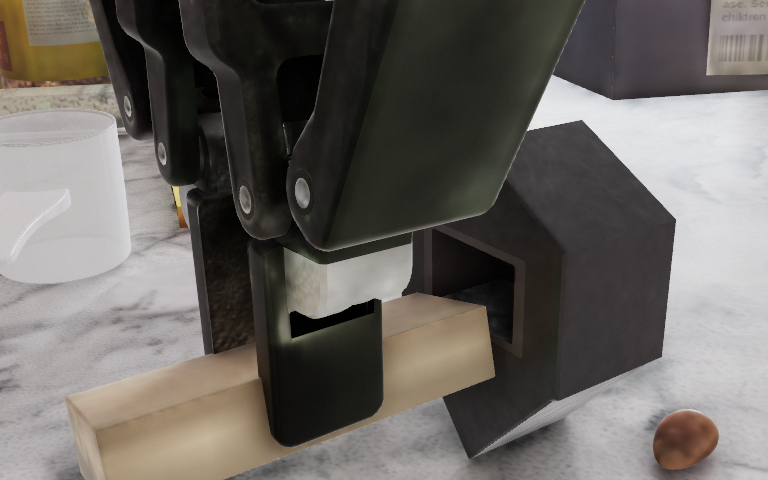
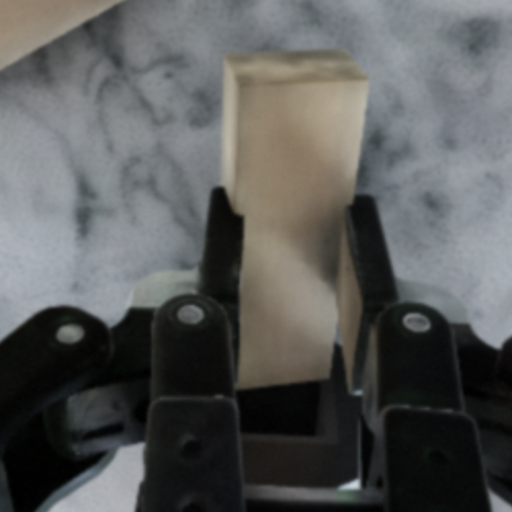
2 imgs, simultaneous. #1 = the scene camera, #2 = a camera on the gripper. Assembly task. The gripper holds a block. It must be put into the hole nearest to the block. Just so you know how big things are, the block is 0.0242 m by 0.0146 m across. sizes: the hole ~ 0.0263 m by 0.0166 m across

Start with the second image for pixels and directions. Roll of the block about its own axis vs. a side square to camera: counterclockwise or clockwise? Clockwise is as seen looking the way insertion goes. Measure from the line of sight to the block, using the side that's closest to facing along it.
Counterclockwise

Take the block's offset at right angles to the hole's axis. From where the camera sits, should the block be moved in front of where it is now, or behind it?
in front

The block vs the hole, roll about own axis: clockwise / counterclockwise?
Counterclockwise

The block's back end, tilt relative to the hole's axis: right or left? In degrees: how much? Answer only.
0°

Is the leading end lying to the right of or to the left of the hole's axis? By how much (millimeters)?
Right, 1 mm

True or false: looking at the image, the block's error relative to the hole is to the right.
True

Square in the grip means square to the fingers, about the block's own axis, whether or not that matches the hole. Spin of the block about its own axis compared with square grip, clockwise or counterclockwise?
Counterclockwise

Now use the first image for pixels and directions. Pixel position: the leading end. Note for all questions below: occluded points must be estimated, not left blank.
(454, 332)

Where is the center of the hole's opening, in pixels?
(470, 283)

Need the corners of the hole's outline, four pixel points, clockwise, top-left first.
(431, 227), (514, 266), (512, 344), (432, 298)

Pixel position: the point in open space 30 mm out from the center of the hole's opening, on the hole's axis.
(343, 322)

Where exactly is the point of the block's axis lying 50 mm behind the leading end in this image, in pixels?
(230, 407)

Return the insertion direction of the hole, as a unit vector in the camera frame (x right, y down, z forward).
[0.84, -0.22, 0.51]

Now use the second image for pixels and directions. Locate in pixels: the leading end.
(271, 363)

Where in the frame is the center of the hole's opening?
(265, 405)

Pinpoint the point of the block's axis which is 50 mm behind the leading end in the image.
(286, 181)

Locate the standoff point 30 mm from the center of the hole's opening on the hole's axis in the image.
(272, 302)

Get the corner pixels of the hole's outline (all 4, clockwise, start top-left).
(209, 376), (321, 381), (325, 437), (204, 431)

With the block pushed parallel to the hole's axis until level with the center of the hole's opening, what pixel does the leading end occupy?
(271, 372)

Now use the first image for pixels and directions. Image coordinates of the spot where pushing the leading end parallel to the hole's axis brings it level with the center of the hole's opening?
(465, 328)
